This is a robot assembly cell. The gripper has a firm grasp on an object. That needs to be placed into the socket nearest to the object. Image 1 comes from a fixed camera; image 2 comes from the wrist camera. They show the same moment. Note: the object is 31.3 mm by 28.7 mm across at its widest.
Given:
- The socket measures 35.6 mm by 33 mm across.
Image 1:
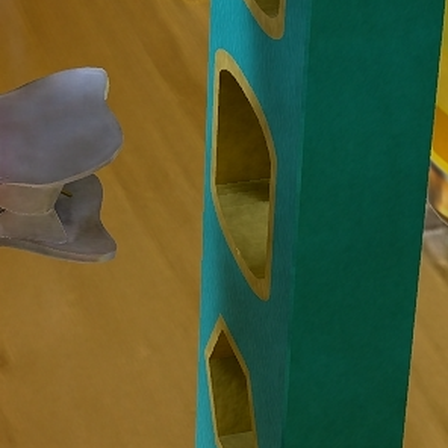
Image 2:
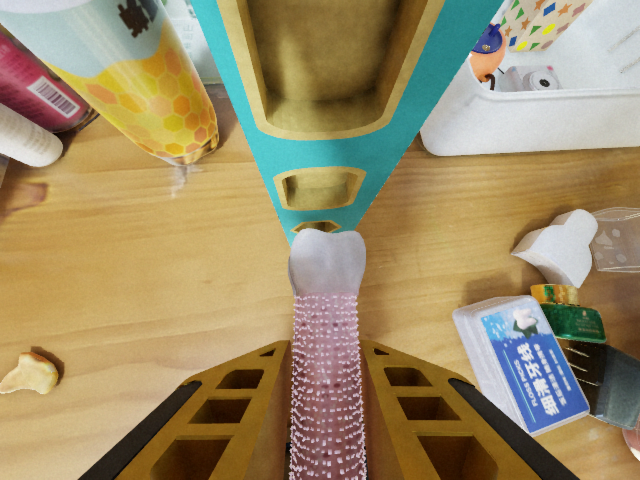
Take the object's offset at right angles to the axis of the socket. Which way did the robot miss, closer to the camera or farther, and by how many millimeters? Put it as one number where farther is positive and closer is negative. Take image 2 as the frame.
-6 mm
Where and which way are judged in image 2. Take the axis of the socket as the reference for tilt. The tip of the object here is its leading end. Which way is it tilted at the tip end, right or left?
right
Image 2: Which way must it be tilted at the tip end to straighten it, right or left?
left
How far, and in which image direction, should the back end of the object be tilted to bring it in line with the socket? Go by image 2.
5° to the right
